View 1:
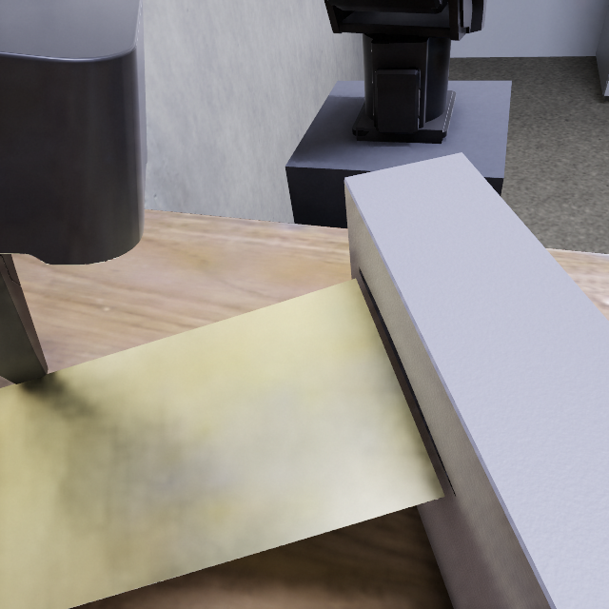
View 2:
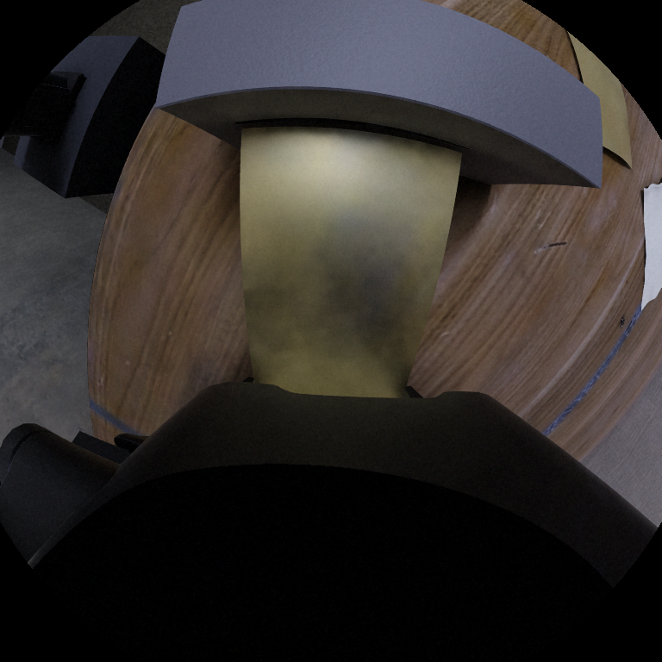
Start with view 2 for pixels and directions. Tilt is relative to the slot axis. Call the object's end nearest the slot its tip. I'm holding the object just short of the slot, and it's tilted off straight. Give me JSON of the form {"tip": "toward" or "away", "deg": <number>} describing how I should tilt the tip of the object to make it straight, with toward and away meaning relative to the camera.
{"tip": "away", "deg": 5.8}

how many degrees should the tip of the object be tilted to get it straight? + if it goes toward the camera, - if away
-5.8°

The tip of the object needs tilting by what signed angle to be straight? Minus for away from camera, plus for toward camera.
-5.8°

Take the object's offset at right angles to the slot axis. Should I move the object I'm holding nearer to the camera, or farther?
I should move it nearer.

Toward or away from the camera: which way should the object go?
Toward the camera
